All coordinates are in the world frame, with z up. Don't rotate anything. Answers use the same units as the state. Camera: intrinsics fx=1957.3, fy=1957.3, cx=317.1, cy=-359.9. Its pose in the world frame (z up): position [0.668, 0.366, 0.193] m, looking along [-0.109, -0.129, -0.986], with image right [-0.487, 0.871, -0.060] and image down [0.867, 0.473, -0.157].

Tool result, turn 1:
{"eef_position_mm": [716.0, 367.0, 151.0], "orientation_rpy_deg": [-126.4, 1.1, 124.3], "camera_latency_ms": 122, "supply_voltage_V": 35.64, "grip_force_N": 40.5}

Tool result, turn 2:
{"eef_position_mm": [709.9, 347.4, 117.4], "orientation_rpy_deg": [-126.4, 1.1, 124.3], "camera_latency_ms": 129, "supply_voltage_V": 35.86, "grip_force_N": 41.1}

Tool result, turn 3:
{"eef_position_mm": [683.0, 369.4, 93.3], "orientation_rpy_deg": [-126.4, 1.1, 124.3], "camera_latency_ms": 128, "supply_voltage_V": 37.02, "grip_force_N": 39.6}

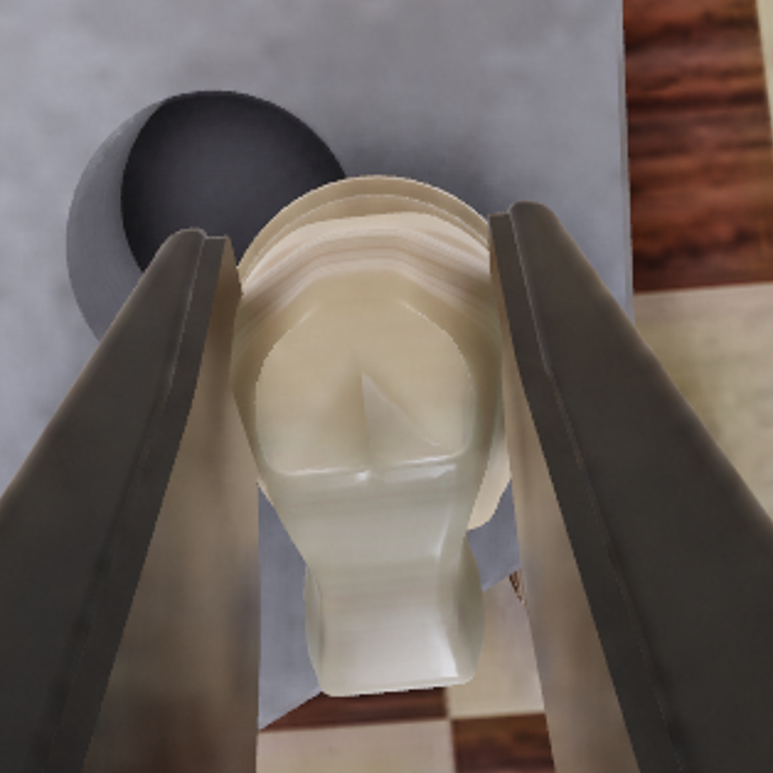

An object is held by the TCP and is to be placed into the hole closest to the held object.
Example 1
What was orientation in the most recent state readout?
[-126.4, 1.1, 124.3]

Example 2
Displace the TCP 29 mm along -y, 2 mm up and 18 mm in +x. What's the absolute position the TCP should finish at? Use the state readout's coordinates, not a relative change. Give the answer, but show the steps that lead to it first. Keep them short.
Now at [683.0, 369.4, 93.3]
Move by [18.0, -29.0, 2.0]
x: 683.0 + 18.0 = 701.0
y: 369.4 - 29.0 = 340.4
z: 93.3 + 2.0 = 95.3
Answer: [701.0, 340.4, 95.3]

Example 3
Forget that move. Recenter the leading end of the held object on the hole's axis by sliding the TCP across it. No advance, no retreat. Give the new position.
[684.9, 358.3, 93.3]
